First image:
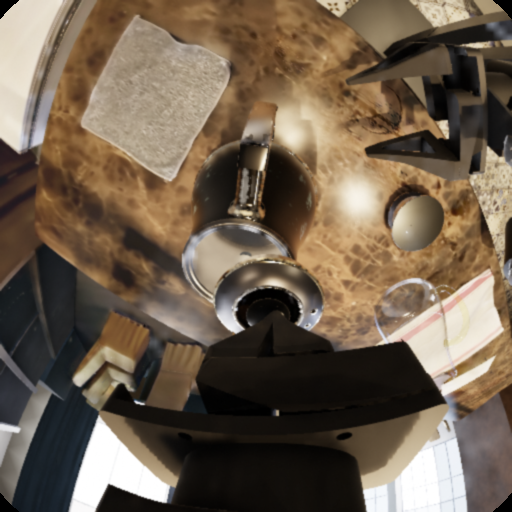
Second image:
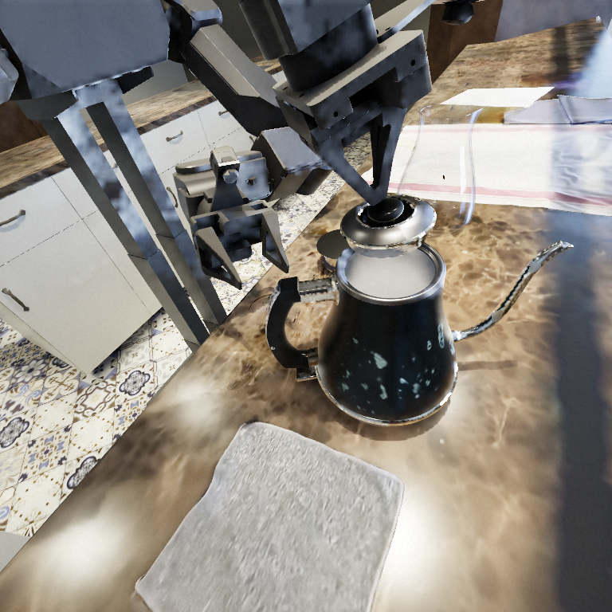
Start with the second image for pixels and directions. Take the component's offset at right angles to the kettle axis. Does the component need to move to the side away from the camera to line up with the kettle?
No

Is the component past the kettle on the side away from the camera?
Yes

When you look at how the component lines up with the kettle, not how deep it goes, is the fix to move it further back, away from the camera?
No

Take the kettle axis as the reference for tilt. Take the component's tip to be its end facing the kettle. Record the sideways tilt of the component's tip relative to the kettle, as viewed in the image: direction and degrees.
Right, 6°

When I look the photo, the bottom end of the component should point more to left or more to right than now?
left

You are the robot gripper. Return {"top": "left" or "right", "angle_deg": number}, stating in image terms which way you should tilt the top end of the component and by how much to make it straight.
{"top": "right", "angle_deg": 6}

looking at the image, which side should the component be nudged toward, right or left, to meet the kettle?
right
